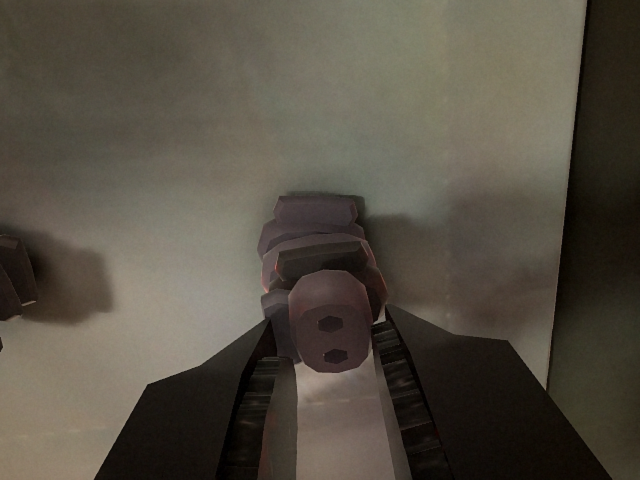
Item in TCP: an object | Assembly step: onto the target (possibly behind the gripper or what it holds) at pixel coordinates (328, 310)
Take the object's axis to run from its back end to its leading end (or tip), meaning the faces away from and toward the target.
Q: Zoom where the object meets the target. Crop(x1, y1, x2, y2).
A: crop(200, 190, 420, 410)
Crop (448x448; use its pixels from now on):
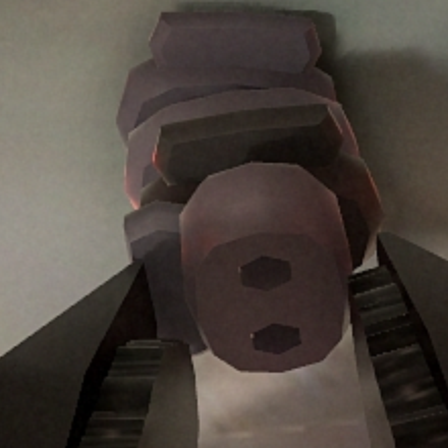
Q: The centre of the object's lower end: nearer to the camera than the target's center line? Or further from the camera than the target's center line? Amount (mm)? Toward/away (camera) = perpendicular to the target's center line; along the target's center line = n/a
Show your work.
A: Leading end at (263, 237), target at (262, 246)
Gap along the axis ≈ 2.6 mm
Pushed straight on, it lands at (261, 219)
Its miss has a component of 26.5 px nearer to the camera
Scale that way ≈ 9.05 px/mm
Offset = 26.5 / 9.05 = 2.9 mm
Final answer: 2.9 mm nearer
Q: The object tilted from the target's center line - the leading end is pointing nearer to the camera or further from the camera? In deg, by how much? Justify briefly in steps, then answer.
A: If it were straight, the object would be seen about 38° from end-on
It's seen about 51° from end-on
Its back end leans 51 - 38 = 13° further from the camera, so its leading end points nearer to the camera
Final answer: 13° nearer
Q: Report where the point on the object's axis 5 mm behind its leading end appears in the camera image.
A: (268, 285)
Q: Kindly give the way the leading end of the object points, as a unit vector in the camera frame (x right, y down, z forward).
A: [-0.07, -0.70, 0.71]
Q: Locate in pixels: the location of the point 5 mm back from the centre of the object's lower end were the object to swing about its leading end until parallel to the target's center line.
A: (268, 276)
